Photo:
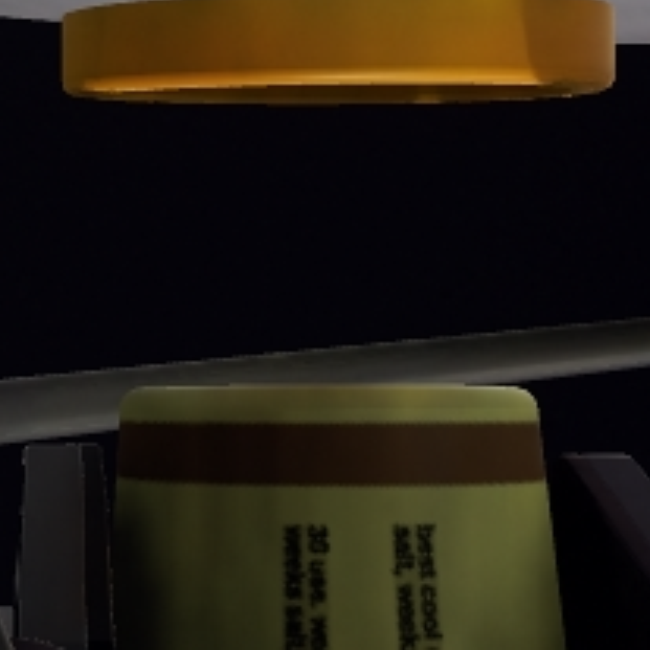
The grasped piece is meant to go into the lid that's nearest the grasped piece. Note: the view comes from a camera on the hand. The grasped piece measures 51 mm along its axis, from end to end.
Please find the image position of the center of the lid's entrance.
(330, 92)

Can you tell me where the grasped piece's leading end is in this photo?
(323, 386)

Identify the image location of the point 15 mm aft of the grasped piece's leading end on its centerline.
(329, 554)

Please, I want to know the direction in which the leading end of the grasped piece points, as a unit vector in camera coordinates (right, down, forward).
[0.00, -0.98, 0.18]

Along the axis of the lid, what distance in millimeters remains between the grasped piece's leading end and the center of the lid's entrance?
27 mm

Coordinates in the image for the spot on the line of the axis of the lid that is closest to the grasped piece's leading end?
(332, 384)

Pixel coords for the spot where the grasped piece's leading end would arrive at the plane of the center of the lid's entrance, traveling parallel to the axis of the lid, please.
(322, 91)

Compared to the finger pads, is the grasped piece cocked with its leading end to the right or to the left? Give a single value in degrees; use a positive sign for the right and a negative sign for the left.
-1

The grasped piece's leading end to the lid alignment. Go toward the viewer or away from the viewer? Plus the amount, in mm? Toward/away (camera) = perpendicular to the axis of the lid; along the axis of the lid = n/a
Unclear from this view: somewhere between 6 mm toward and 21 mm away. A closer look or another angle would help.

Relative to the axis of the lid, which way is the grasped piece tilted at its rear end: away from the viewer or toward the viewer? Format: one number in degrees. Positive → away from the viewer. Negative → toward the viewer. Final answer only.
-7

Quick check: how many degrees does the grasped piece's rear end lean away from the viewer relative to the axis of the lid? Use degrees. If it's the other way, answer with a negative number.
-7

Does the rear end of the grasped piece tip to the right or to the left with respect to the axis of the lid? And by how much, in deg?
2° right

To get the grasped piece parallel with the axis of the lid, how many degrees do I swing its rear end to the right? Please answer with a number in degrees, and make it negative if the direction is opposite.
-2
